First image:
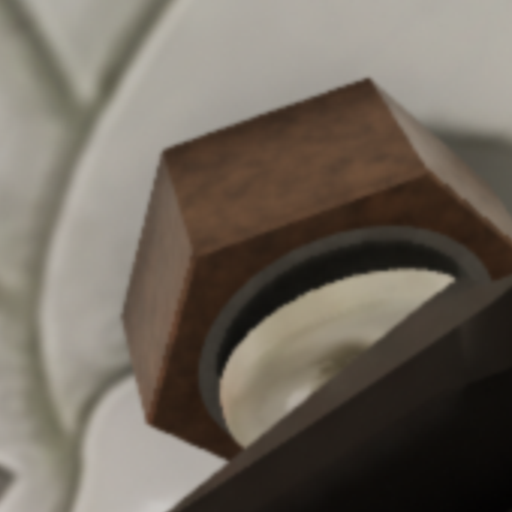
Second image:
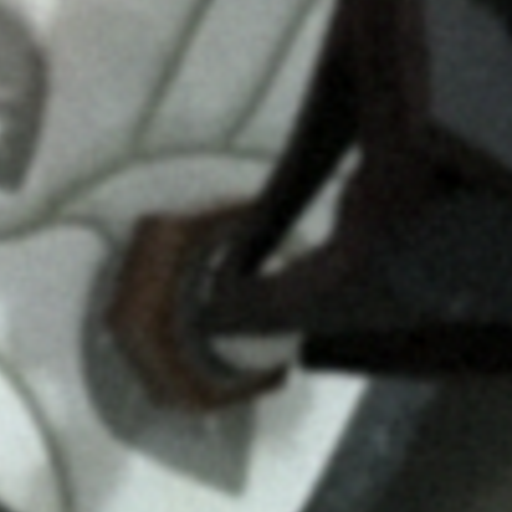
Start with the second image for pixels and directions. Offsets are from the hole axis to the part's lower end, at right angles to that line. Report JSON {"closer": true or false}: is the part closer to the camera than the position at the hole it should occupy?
{"closer": false}

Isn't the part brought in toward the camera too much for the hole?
No

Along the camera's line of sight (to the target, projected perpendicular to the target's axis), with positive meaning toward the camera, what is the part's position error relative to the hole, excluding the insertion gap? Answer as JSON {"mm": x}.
{"mm": -2.1}

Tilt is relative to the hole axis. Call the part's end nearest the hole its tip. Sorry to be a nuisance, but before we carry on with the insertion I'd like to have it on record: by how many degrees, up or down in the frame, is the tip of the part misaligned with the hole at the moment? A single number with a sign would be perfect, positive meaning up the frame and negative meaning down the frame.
+5°

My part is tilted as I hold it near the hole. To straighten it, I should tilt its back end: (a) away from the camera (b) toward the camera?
a

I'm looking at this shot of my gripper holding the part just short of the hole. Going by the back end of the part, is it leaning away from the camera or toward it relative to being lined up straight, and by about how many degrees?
Toward the camera, 7°

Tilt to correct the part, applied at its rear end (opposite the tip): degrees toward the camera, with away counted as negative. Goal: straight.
-7°

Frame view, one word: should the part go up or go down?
down
